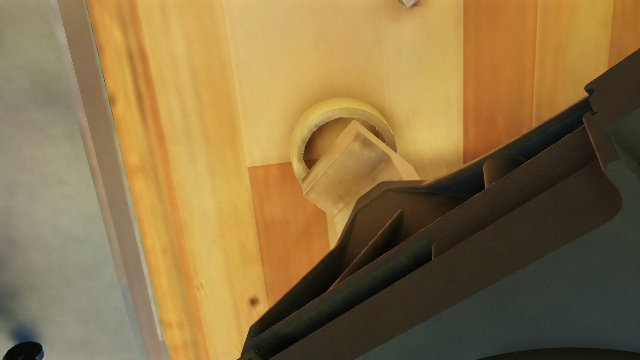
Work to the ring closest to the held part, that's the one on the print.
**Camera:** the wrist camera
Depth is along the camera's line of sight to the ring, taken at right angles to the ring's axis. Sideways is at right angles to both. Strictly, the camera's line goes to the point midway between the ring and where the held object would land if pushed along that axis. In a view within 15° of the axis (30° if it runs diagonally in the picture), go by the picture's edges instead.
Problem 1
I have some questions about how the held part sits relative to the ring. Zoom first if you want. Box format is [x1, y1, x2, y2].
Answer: [260, 70, 450, 260]
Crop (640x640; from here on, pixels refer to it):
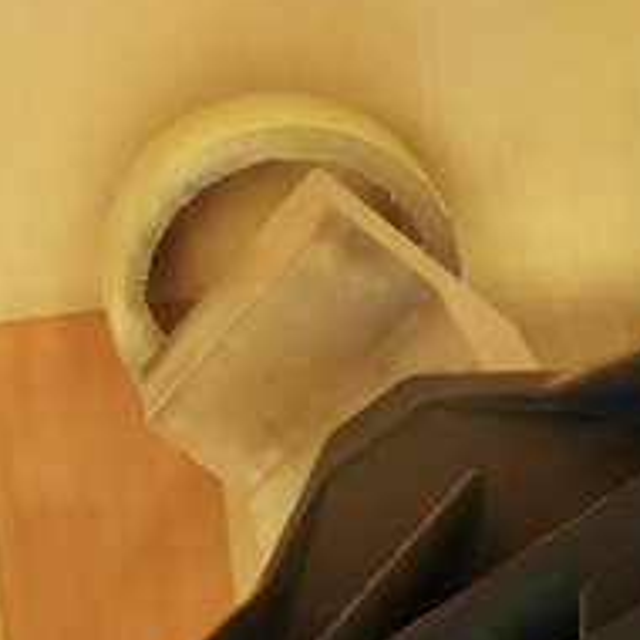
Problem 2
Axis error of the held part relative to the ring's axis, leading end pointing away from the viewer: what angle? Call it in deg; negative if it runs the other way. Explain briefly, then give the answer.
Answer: Leading end at (326, 347)
10 mm back along its center line: (339, 381)
If it were straight, that would be at (340, 382)
The difference has a component of 1.5 px toward the viewer
At about 8.79 px/mm, that's 1.5 / 8.79 = 0.2 mm
Its rear end leans asin(0.2 / 10) = 1° that way, so its leading end points away from the viewer
Answer: +1
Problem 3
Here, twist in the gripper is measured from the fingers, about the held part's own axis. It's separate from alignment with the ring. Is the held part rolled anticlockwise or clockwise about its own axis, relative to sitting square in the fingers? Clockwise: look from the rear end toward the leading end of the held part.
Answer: anticlockwise
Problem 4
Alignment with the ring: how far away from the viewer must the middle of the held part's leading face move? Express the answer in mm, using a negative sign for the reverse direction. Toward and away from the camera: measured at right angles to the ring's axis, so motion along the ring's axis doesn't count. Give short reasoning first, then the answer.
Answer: Leading end at (326, 347), ring at (287, 298)
Gap along the axis ≈ 12.2 mm
Pushed straight on, it lands at (310, 308)
Its miss has a component of 18.1 px away from the viewer
Scale that way ≈ 8.16 px/mm
Offset = 18.1 / 8.16 = 2.2 mm
Answer: -2.2
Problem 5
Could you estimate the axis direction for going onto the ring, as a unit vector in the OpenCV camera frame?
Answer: [-0.09, -0.37, 0.92]
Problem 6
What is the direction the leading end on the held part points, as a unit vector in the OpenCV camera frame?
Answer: [-0.07, -0.36, 0.93]
